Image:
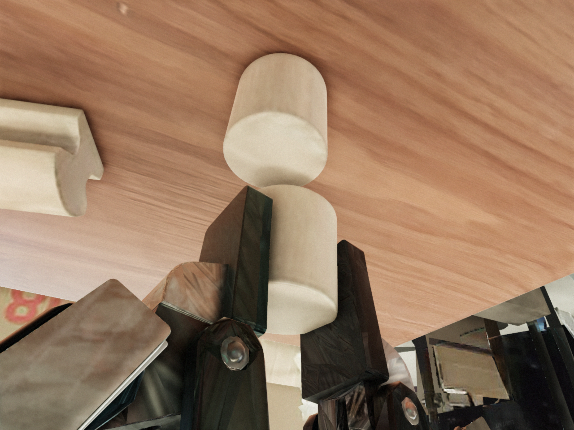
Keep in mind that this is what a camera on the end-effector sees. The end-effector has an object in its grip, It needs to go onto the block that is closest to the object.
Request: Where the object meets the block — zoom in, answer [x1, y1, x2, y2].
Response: [170, 20, 490, 340]
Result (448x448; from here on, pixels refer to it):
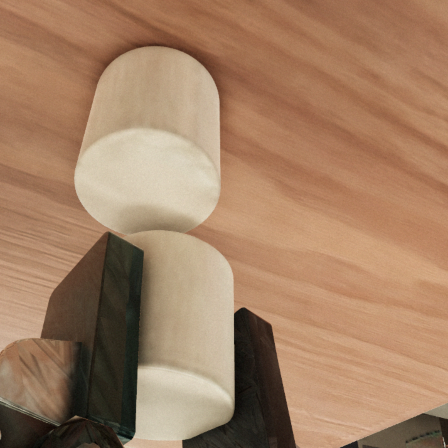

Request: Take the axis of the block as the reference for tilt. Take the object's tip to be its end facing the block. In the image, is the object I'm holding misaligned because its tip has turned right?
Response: Yes

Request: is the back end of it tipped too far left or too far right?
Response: left

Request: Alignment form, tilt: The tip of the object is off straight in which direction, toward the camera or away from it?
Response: The tip is off straight by 3° away from the camera.

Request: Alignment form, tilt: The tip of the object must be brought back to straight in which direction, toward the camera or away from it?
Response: The tip must be brought back 3° toward the camera.

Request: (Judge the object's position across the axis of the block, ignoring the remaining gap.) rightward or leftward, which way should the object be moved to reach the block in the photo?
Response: leftward

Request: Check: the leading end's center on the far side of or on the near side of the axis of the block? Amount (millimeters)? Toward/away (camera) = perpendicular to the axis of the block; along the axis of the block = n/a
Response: far side, 16.3 mm

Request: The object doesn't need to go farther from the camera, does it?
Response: No, it doesn't.
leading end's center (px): (165, 277)
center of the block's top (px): (147, 191)
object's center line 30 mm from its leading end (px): (151, 409)
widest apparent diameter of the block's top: 148 px
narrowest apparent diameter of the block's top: 109 px
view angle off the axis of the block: 43 deg
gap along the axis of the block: 8.3 mm
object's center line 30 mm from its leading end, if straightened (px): (156, 413)
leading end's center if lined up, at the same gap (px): (143, 222)
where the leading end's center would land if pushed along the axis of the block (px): (166, 247)
